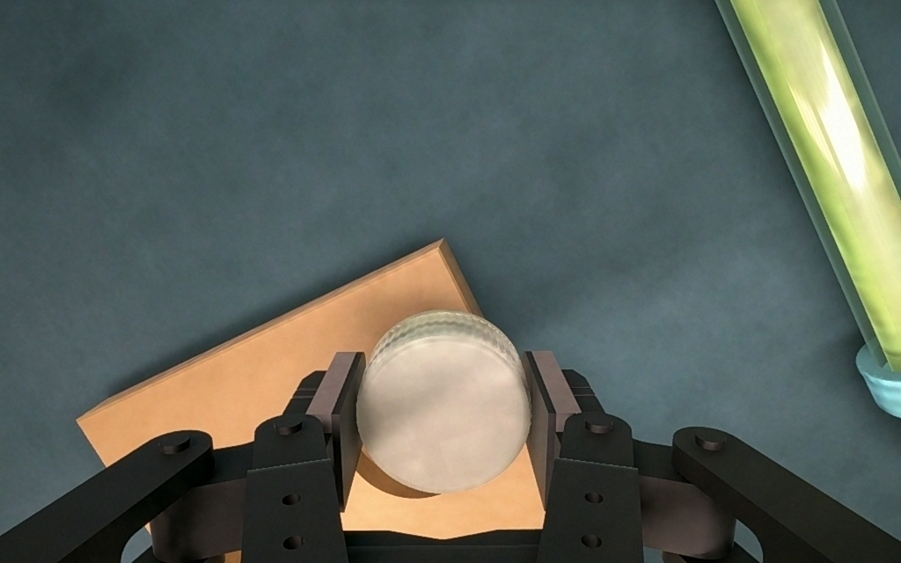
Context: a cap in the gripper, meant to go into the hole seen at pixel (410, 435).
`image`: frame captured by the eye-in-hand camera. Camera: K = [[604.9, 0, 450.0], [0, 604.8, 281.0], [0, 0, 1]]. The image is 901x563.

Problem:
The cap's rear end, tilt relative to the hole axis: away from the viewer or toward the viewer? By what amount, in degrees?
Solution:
1.3 degrees toward
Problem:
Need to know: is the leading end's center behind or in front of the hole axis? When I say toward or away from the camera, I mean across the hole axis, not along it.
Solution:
In front
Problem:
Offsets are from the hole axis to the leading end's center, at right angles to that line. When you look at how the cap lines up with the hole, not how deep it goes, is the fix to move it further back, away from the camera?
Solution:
Yes
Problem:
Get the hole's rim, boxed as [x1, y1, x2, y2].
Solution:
[340, 368, 481, 498]
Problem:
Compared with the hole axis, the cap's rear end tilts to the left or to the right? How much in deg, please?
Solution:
4.5 degrees right
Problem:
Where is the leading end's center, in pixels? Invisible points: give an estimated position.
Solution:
(444, 385)
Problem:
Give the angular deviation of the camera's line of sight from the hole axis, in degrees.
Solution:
29.0
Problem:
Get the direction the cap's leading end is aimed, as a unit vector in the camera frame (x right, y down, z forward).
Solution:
[0.00, -0.23, 0.97]
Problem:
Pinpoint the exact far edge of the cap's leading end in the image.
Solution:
(425, 455)
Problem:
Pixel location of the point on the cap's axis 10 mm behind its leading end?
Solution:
(444, 402)
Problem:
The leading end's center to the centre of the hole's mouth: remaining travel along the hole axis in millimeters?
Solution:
24 mm
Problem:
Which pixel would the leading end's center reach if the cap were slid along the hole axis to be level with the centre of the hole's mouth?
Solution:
(452, 353)
